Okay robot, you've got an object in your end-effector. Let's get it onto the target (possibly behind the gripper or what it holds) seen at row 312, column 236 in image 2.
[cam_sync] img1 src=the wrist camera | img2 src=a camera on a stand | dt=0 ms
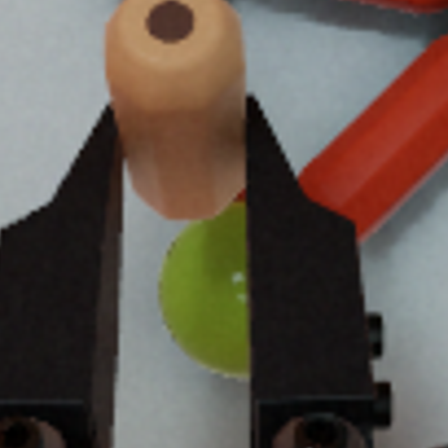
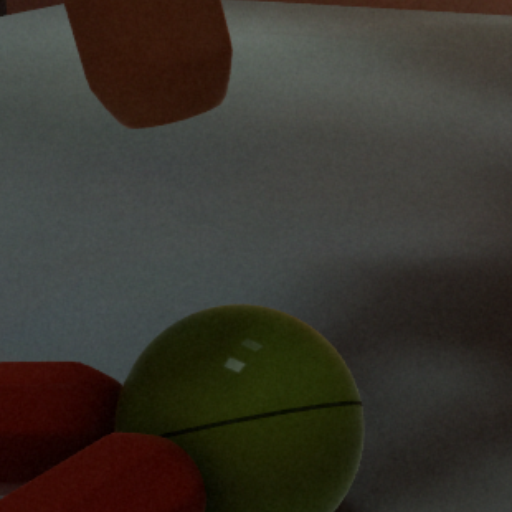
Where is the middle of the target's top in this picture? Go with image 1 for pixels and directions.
[229, 274]
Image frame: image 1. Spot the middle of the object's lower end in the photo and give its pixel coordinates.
[196, 238]
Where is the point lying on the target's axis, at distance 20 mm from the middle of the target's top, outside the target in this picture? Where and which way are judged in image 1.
[206, 253]
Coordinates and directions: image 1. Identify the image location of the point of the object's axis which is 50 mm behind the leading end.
[181, 118]
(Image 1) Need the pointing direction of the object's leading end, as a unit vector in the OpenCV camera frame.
[0.08, 0.47, 0.88]
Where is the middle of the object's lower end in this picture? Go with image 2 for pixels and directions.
[229, 313]
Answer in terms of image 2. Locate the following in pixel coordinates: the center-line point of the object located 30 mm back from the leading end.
[167, 86]
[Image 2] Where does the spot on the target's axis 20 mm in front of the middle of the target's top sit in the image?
[232, 169]
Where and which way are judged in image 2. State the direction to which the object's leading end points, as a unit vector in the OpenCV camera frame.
[0.23, 0.93, 0.30]
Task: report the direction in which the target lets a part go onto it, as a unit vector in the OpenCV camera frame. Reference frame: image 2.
[0.01, 0.94, 0.34]
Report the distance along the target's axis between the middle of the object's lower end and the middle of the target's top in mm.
3.1 mm
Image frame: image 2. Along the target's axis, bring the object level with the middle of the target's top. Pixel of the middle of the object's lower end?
[229, 336]
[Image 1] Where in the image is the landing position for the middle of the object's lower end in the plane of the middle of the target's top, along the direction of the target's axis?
[200, 242]
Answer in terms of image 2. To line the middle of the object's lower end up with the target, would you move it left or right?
right
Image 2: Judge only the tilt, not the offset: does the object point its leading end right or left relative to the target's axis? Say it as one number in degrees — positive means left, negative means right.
-13
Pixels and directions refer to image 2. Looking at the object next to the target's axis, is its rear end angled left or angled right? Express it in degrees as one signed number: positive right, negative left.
-13
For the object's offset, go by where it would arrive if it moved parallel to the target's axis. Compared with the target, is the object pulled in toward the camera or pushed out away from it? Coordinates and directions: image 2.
Pulled in
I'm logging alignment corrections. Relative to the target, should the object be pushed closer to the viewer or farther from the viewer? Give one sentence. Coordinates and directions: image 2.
It should be pushed farther from the viewer.
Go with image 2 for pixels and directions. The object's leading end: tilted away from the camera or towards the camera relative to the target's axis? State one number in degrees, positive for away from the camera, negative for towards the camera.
-2
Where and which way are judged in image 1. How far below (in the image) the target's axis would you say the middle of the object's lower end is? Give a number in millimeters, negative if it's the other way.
-6.2
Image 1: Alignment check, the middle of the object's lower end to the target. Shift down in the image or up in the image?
down
